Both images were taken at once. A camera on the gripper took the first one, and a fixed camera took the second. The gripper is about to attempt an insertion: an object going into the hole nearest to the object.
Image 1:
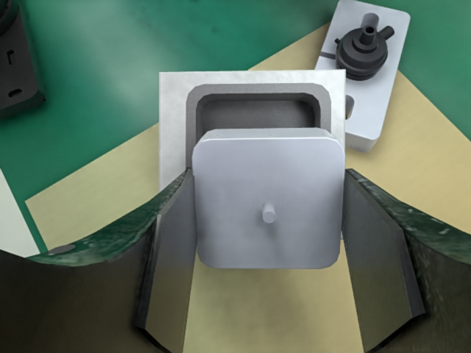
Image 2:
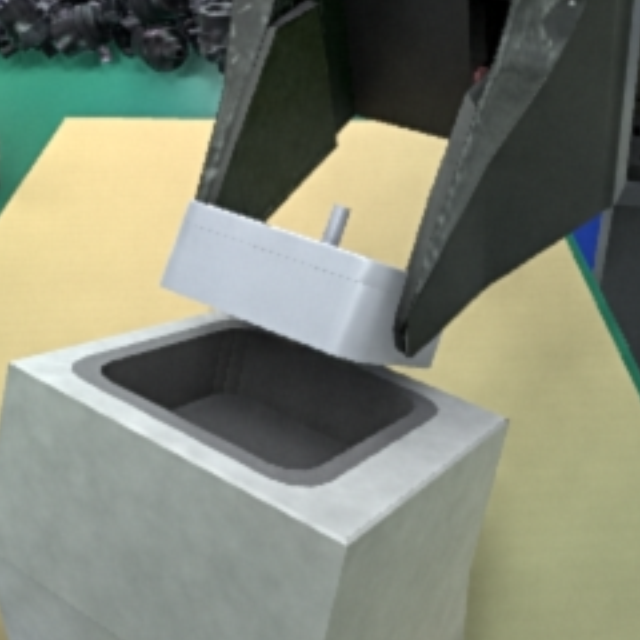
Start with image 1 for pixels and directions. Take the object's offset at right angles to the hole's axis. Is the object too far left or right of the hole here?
right
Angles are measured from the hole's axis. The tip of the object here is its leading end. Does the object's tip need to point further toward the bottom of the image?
Yes
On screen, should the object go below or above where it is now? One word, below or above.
above
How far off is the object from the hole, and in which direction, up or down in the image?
16.3 mm down
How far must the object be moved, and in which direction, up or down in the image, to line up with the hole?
16.3 mm up
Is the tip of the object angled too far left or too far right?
Too far left
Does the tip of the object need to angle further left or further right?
Further right
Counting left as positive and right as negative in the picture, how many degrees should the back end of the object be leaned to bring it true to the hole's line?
2°
